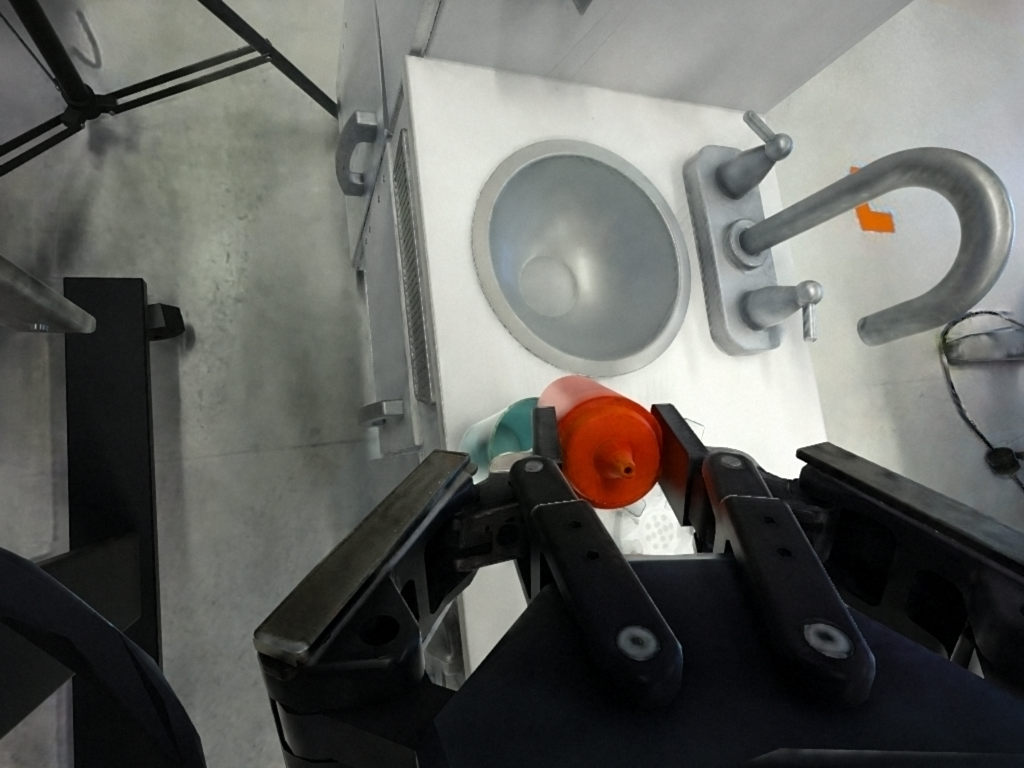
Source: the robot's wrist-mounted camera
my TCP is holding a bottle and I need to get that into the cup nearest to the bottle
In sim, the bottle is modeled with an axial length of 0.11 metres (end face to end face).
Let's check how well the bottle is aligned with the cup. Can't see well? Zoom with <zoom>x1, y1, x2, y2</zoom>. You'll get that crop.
<zoom>350, 180, 790, 620</zoom>
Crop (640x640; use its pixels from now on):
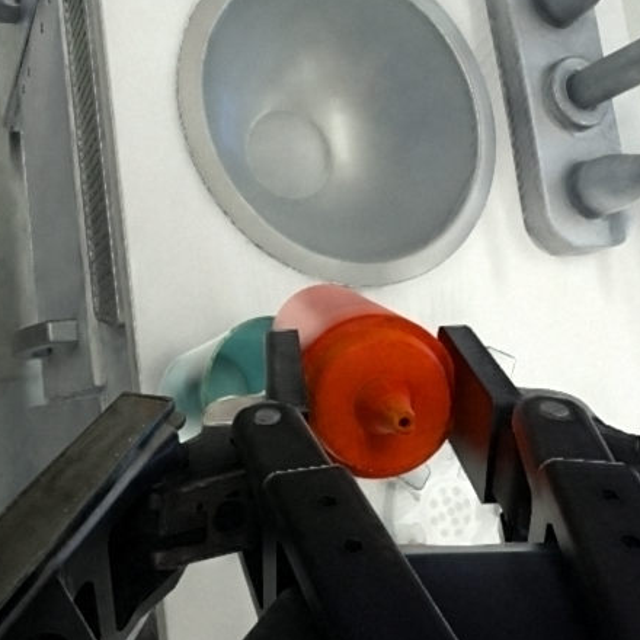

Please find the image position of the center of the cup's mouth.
(275, 389)

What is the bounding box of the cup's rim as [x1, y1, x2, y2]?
[208, 319, 337, 461]

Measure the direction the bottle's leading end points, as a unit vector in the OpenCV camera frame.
[-0.01, -0.10, 1.00]

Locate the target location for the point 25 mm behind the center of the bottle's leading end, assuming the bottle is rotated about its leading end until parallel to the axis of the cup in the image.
(366, 328)

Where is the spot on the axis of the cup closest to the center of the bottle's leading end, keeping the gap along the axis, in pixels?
(286, 388)

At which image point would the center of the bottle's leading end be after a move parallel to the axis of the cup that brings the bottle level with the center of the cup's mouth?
(312, 340)

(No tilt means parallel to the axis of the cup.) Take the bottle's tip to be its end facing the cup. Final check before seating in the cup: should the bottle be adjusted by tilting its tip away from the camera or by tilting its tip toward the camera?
It should be adjusted by tilting its tip 23° toward the camera.

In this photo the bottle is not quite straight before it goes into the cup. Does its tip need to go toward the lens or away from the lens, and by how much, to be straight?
Toward the lens, 23°

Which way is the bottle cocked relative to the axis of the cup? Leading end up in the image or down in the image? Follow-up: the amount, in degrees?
11° up

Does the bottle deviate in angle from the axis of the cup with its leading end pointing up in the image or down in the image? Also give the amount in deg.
11° up

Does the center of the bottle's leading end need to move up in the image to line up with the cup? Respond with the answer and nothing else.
No

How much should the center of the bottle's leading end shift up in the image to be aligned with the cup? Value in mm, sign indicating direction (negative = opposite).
-14

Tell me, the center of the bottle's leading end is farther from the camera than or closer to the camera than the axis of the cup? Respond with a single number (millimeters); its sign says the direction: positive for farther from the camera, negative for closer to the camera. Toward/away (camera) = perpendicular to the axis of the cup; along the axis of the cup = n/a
16

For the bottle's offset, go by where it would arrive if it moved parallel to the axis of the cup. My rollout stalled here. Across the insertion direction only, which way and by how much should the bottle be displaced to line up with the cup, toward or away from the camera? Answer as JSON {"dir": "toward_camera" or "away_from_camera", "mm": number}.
{"dir": "toward_camera", "mm": 16}

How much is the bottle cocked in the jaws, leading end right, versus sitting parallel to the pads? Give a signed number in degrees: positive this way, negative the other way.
-1

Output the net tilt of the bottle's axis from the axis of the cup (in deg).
26
